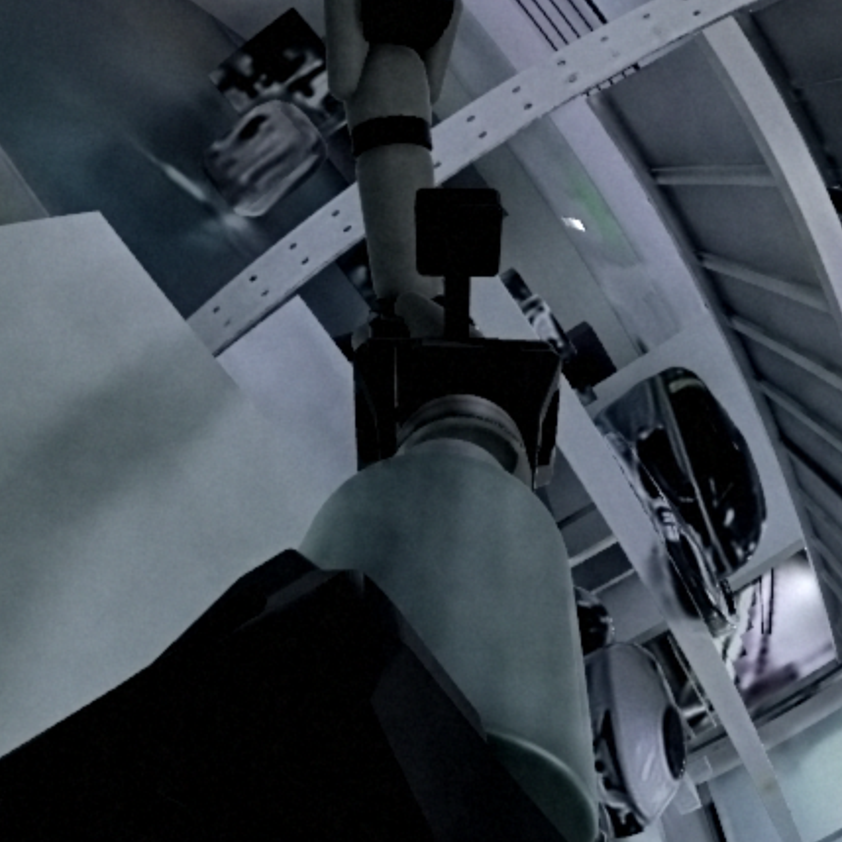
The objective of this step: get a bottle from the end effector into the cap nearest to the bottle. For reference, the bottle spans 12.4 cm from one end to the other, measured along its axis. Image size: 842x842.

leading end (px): [448, 496]
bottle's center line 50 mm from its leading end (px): [433, 586]
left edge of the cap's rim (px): [394, 485]
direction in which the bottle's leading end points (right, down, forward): [0.14, -0.44, 0.89]
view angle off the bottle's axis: 29 degrees
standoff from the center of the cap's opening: 13.8 mm
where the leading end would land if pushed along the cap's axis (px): [448, 479]

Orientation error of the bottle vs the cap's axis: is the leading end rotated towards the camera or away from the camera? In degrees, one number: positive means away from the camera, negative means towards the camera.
-2

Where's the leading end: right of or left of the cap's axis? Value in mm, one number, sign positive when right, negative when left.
-4.3

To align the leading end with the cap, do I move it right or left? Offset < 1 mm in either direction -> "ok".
right

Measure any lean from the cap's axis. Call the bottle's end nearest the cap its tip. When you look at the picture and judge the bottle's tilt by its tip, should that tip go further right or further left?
The tip should go further left.

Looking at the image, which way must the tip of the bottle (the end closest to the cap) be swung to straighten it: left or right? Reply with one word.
left

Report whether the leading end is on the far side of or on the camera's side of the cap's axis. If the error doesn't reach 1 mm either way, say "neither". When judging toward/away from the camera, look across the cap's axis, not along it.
camera's side

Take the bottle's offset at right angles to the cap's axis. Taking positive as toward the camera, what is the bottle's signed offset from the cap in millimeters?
+2.4 mm
